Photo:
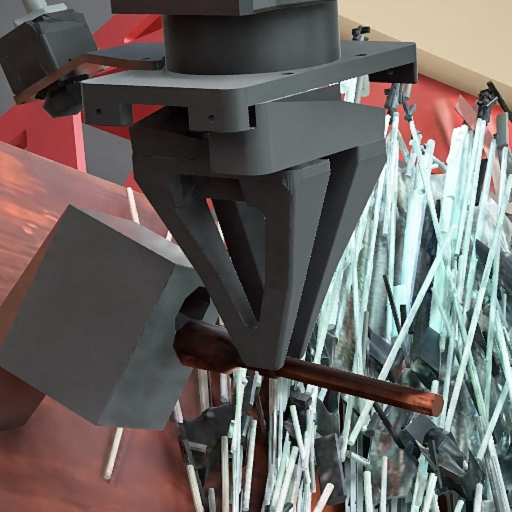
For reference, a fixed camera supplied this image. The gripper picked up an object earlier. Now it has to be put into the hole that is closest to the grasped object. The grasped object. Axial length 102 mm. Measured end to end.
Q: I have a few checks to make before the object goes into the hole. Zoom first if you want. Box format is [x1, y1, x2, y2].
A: [70, 210, 330, 470]
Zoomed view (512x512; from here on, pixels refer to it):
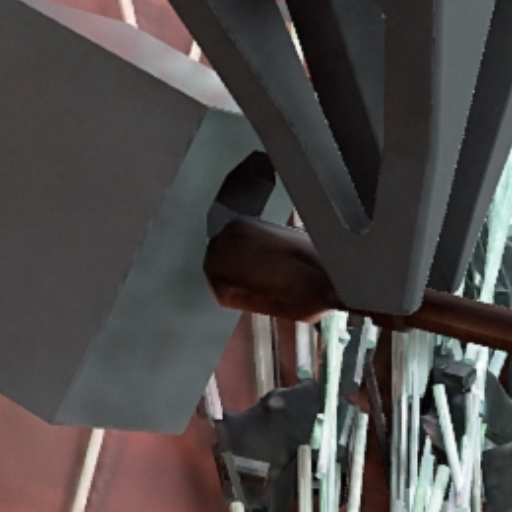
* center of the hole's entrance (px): (241, 200)
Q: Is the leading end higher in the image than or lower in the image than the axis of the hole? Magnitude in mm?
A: lower, 10.4 mm
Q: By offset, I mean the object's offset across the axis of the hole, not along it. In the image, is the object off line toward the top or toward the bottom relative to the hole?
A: Toward the bottom
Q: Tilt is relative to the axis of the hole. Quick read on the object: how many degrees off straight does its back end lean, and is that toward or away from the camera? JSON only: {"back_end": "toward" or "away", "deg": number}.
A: {"back_end": "toward", "deg": 10}
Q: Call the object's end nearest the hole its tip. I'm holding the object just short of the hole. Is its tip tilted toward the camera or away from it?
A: Away from the camera.
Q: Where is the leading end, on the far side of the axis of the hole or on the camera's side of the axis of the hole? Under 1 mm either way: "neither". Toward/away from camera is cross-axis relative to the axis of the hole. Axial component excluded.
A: camera's side
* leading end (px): (224, 257)
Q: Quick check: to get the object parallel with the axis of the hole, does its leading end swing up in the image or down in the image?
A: up
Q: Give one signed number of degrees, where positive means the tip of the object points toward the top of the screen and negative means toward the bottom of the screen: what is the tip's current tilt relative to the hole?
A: -13
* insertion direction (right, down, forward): [-0.79, -0.43, 0.44]
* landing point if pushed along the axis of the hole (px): (192, 239)
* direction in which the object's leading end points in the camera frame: [-0.81, -0.18, 0.56]
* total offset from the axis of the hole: 13.6 mm
